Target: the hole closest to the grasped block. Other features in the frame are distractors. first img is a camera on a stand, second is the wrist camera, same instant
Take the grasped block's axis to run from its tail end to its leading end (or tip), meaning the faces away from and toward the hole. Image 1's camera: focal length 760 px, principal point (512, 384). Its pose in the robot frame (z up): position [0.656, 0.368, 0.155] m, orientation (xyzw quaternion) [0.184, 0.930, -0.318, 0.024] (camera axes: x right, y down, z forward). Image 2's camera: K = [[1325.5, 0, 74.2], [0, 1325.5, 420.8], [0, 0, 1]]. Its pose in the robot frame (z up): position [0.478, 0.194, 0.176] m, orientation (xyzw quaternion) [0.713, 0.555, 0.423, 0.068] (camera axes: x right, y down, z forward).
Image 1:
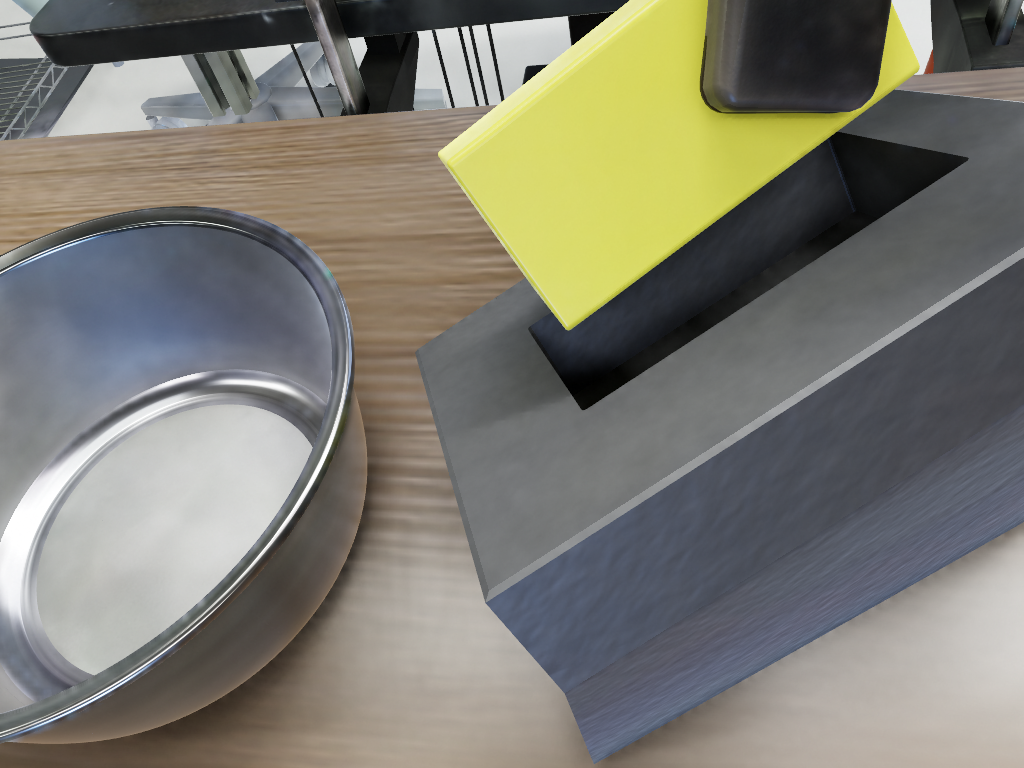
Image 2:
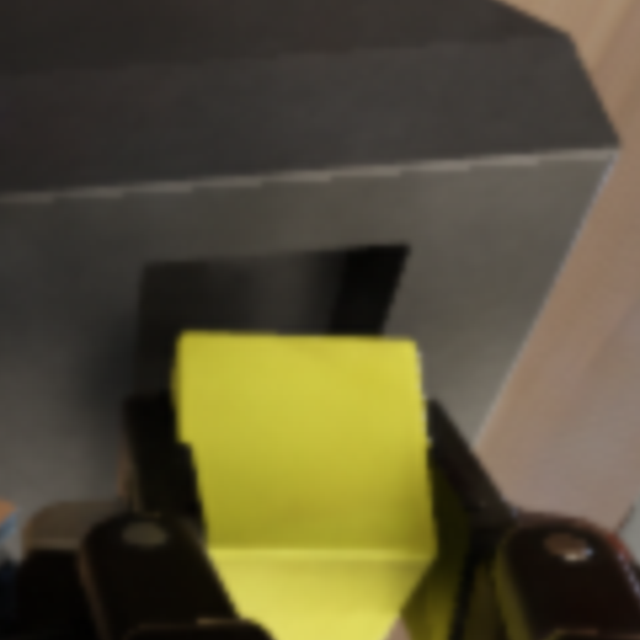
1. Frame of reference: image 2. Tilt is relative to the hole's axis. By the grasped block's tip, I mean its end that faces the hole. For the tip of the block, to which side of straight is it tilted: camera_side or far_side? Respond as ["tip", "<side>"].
["tip", "camera_side"]
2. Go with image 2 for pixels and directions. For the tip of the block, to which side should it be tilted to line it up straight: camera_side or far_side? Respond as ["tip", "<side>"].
["tip", "far_side"]
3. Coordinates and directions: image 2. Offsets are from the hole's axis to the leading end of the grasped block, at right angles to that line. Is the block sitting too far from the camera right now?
No
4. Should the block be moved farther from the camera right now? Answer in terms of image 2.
Yes
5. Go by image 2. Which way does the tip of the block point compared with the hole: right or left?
Right
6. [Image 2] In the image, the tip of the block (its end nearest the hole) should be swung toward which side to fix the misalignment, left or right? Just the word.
left
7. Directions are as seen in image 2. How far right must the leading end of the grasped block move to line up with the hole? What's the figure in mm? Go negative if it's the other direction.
-0.3
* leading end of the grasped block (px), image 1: (704, 195)
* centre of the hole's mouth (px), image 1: (718, 254)
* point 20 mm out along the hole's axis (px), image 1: (667, 147)
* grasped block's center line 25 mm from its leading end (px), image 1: (618, 54)
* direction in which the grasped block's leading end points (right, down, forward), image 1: [0.58, 0.74, 0.34]
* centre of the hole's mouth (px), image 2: (247, 397)
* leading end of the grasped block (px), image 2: (261, 448)
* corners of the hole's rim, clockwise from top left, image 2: (142, 264), (412, 242), (326, 497), (122, 516)
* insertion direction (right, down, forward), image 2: [-0.11, -0.83, 0.54]
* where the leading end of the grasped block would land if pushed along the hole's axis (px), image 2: (248, 390)
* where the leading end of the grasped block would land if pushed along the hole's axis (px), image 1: (728, 248)
